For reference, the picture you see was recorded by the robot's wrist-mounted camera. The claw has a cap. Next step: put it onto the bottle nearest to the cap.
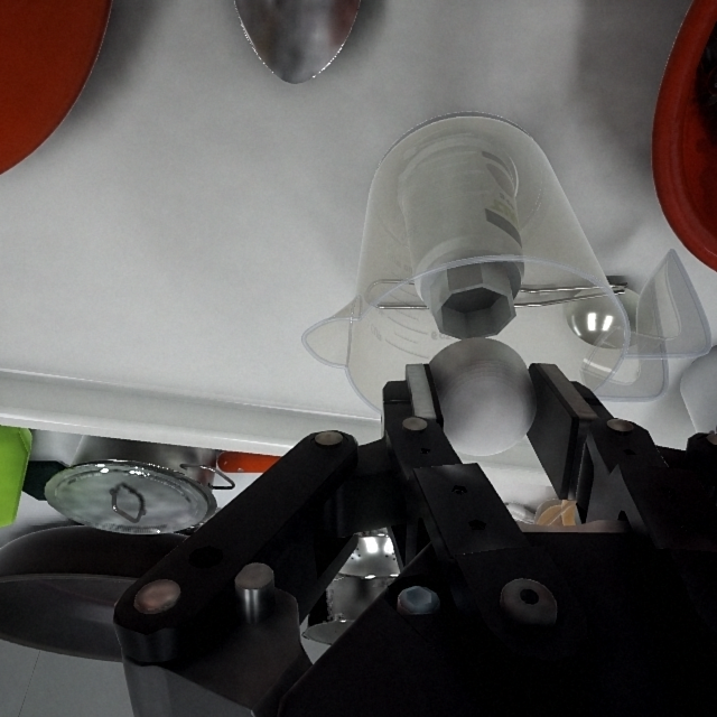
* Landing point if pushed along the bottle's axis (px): (466, 324)
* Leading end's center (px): (474, 389)
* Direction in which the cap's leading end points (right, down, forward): [0.01, -0.36, 0.93]
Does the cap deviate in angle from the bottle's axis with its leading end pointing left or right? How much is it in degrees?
7° left
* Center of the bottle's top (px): (474, 314)
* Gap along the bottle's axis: 25 mm
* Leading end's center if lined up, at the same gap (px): (483, 379)
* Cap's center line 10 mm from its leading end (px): (481, 404)
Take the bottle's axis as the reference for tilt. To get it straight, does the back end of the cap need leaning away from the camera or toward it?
Away from the camera
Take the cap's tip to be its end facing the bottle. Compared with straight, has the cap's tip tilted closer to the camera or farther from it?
Farther from the camera.
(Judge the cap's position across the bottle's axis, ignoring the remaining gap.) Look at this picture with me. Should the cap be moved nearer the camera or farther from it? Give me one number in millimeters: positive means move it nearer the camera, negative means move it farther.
+4 mm
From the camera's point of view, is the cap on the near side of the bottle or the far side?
The far side.
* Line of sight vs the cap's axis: 26°
